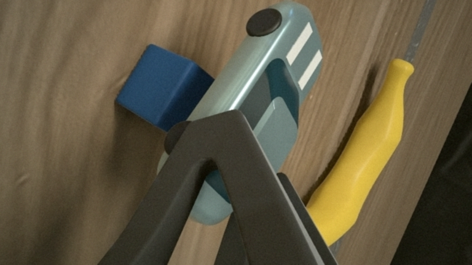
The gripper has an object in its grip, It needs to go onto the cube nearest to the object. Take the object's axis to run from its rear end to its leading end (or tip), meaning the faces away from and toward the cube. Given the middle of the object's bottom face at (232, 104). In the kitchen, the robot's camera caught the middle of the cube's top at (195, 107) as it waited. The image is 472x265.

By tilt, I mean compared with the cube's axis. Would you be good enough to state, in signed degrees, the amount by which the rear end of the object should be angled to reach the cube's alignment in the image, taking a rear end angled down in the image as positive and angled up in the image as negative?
+6°

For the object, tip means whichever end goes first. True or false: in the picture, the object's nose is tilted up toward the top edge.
False

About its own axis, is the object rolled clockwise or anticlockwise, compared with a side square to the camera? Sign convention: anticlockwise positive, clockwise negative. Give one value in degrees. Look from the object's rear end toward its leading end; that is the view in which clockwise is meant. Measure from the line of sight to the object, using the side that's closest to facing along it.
-25

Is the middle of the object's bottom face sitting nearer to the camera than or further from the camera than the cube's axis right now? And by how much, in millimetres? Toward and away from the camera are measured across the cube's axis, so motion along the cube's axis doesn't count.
nearer, 6 mm

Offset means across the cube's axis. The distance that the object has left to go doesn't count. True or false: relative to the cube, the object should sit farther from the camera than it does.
True

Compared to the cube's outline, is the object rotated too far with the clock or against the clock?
with

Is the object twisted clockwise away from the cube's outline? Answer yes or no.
Yes

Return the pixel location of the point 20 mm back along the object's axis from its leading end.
(285, 121)

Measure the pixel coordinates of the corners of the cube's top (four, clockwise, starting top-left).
(193, 59), (232, 92), (197, 150), (152, 126)

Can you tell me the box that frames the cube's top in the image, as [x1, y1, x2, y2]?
[152, 59, 232, 150]

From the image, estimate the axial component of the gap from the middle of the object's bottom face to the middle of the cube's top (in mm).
20 mm

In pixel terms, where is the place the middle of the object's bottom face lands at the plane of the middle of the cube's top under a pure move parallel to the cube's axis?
(192, 85)

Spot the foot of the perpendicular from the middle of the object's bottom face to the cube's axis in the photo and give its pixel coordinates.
(234, 128)

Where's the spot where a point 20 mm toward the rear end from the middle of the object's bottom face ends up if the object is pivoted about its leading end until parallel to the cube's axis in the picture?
(282, 128)
